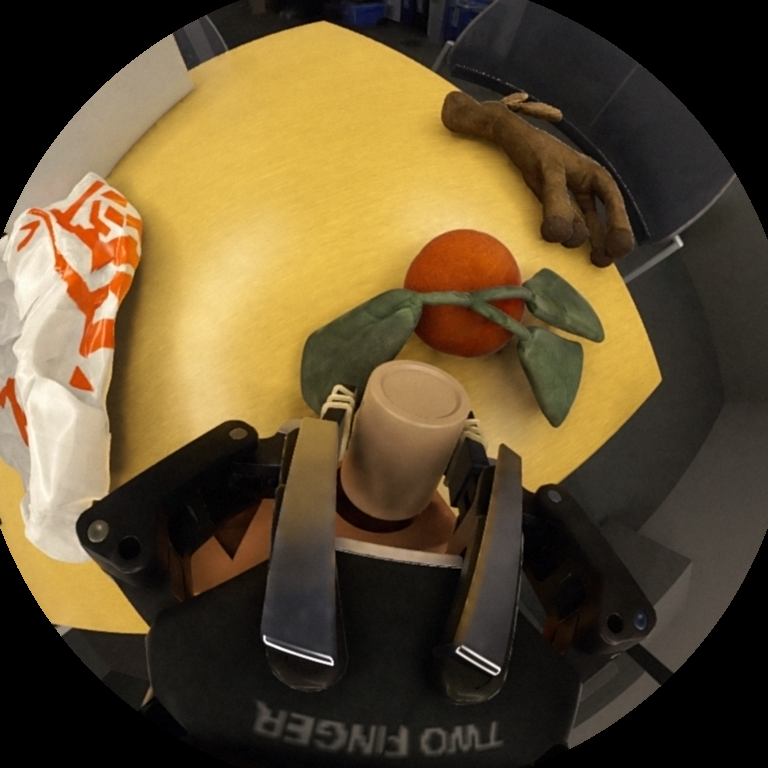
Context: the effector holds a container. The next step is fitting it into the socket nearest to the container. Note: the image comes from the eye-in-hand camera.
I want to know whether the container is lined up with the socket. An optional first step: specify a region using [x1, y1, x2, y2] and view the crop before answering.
[240, 300, 490, 550]
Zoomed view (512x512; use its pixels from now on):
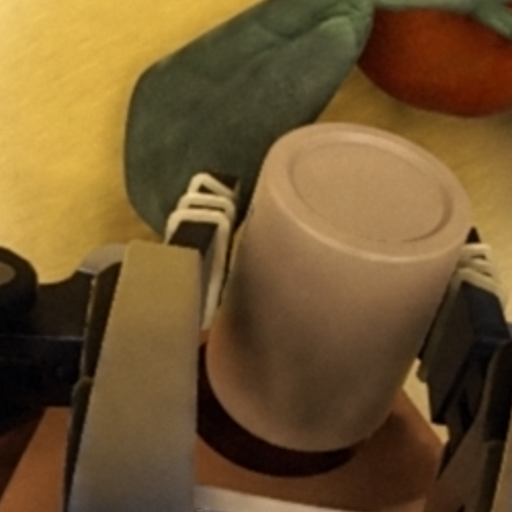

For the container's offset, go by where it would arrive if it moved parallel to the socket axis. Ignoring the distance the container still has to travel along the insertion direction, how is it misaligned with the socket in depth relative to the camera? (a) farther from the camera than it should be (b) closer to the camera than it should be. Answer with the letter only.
a

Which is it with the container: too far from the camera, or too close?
Too far from the camera, 5 mm.

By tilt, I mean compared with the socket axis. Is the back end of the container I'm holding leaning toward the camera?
Yes.

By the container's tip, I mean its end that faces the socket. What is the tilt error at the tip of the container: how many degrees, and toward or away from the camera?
9° away from the camera

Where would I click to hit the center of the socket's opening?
[279, 394]

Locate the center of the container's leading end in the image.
[304, 363]

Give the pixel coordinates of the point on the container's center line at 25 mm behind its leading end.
[331, 293]

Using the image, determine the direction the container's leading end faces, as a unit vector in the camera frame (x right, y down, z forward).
[-0.20, 0.79, 0.59]

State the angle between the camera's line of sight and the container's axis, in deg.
36

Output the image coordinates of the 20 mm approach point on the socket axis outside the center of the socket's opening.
[298, 334]

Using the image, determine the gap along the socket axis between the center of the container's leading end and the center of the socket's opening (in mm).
8

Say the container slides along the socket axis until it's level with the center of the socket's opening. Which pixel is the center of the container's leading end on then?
[297, 384]

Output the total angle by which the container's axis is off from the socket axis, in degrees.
9
